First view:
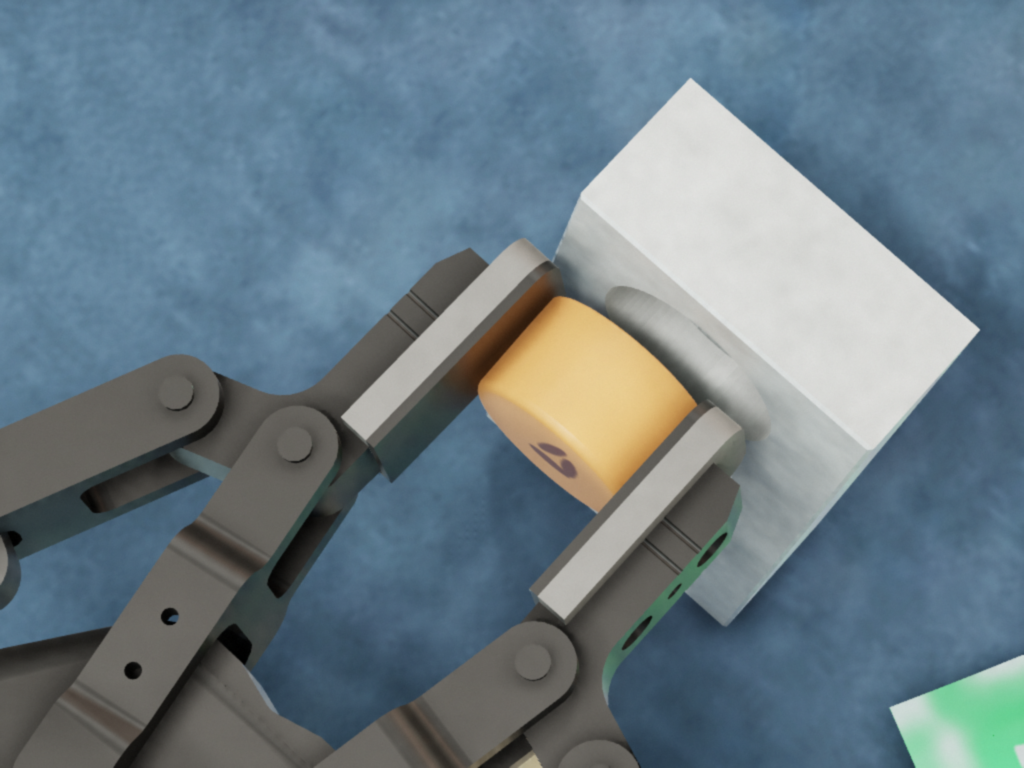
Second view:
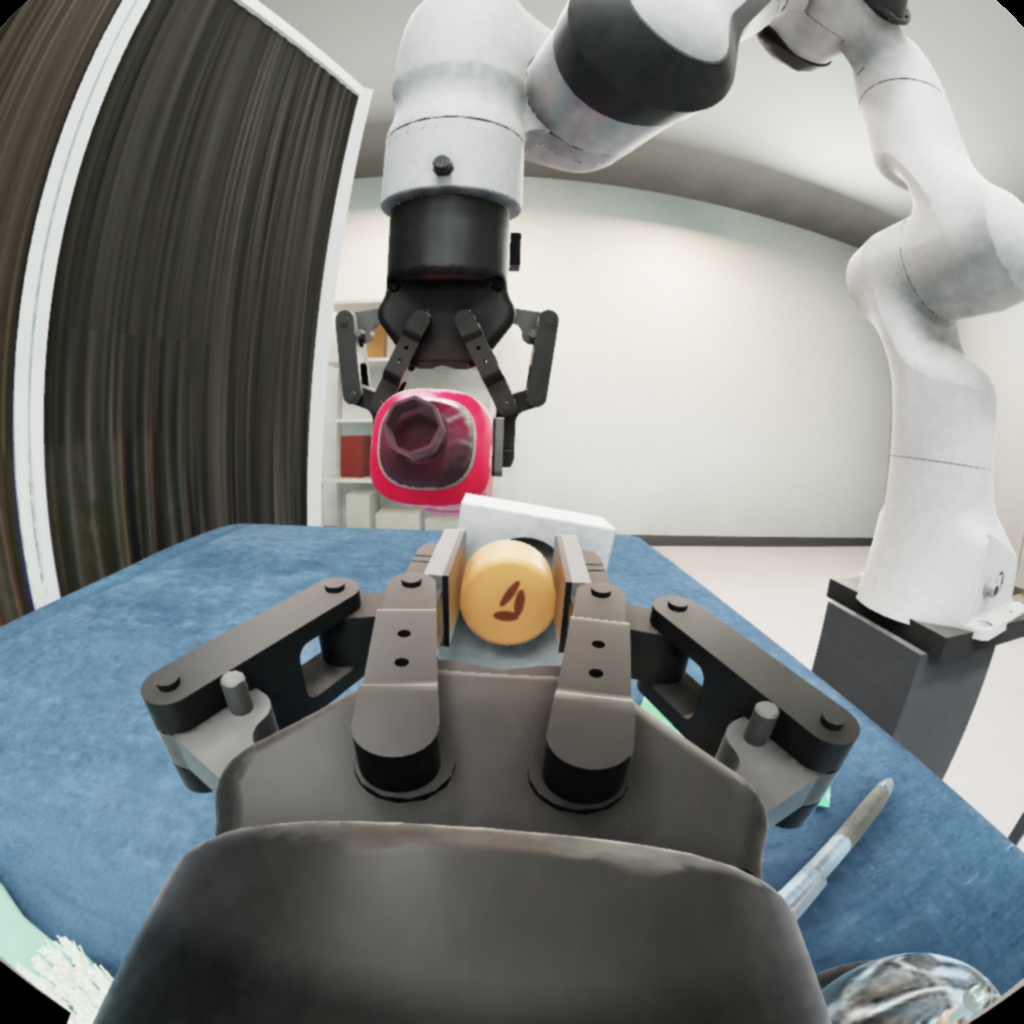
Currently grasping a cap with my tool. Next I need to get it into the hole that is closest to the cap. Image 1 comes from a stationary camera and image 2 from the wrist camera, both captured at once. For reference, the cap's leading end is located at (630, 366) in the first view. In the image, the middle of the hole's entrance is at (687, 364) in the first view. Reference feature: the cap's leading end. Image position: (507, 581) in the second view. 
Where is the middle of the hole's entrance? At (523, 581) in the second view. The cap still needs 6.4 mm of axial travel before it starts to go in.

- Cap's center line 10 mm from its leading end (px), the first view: (586, 416)
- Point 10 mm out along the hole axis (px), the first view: (643, 411)
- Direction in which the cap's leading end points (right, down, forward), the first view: [0.65, -0.73, 0.20]
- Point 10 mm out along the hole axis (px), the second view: (524, 590)
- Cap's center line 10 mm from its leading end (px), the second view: (507, 594)
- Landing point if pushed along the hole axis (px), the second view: (507, 576)
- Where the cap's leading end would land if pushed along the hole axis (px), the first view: (658, 336)
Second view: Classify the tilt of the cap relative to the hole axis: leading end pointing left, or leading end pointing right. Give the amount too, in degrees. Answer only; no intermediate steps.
1° right
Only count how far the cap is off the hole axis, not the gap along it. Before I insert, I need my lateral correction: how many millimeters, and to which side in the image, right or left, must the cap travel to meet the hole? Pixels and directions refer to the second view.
5.4 mm, right
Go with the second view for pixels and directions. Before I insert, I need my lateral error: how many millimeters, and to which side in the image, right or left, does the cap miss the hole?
5.4 mm, left
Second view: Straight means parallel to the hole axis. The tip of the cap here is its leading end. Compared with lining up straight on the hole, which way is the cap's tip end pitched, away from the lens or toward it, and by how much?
Toward the lens, 5°
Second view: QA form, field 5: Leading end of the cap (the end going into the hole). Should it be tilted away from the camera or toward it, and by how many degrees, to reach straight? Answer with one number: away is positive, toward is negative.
5°
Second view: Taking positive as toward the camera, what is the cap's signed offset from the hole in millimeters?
+2.5 mm
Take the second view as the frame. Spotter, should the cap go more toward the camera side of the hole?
No
